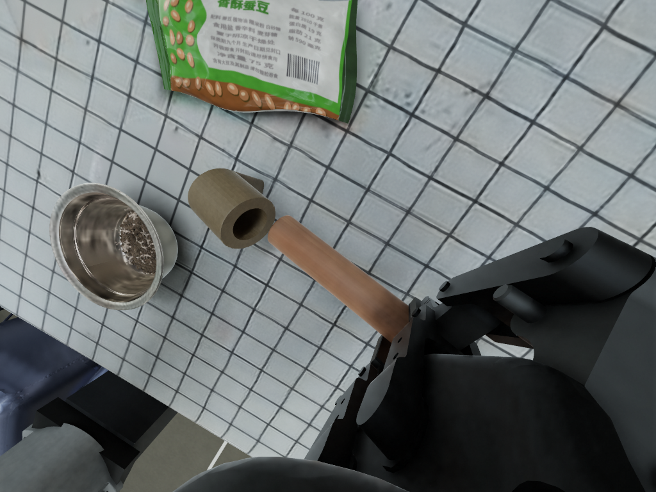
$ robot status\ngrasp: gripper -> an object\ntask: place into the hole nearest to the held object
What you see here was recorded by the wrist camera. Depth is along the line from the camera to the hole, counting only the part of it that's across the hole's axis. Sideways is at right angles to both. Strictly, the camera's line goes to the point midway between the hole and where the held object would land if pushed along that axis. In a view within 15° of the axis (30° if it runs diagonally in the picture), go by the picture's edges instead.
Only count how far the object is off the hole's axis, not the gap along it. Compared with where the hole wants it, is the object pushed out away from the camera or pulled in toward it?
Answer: Pushed out
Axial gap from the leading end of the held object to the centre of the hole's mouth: 17.8 mm
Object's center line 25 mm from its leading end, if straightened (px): (301, 247)
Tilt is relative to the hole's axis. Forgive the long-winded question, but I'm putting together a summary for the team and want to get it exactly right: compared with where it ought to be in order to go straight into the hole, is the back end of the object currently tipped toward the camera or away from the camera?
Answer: Away
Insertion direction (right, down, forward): [-0.73, -0.60, 0.33]
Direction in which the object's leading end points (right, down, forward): [-0.78, -0.60, 0.19]
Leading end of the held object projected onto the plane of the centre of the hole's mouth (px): (264, 215)
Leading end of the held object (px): (279, 228)
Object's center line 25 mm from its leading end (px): (303, 247)
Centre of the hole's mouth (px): (251, 224)
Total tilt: 8°
